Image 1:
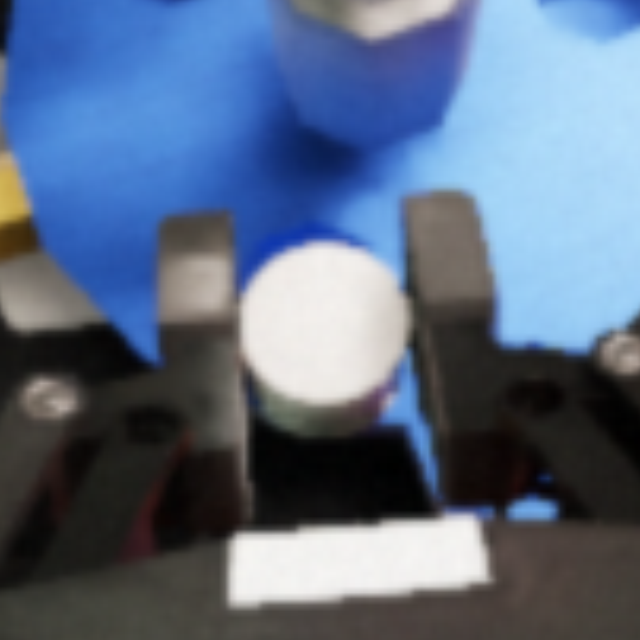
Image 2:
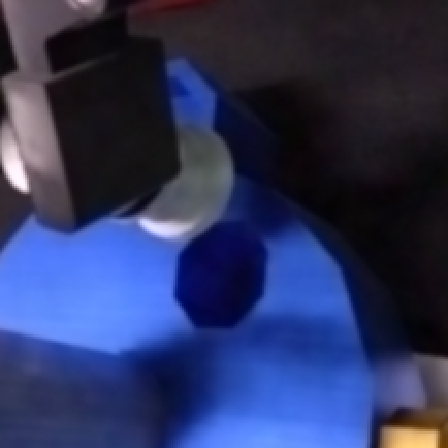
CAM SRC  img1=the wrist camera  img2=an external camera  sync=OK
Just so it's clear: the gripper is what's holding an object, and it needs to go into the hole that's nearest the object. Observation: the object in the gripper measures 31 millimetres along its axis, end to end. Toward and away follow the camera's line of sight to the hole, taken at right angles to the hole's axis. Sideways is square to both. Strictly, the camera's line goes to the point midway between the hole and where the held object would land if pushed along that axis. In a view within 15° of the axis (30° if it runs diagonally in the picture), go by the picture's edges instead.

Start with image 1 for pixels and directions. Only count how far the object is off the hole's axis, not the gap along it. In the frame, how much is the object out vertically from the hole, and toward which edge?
11.4 mm, toward the bottom edge

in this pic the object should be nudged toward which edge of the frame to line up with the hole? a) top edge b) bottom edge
a

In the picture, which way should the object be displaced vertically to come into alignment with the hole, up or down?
Up

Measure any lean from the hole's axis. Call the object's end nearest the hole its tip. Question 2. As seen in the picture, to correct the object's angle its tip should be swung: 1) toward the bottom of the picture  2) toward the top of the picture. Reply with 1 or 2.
2

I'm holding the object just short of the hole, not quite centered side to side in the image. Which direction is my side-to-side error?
Rightward.

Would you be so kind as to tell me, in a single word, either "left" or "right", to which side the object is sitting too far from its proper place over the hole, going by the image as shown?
right
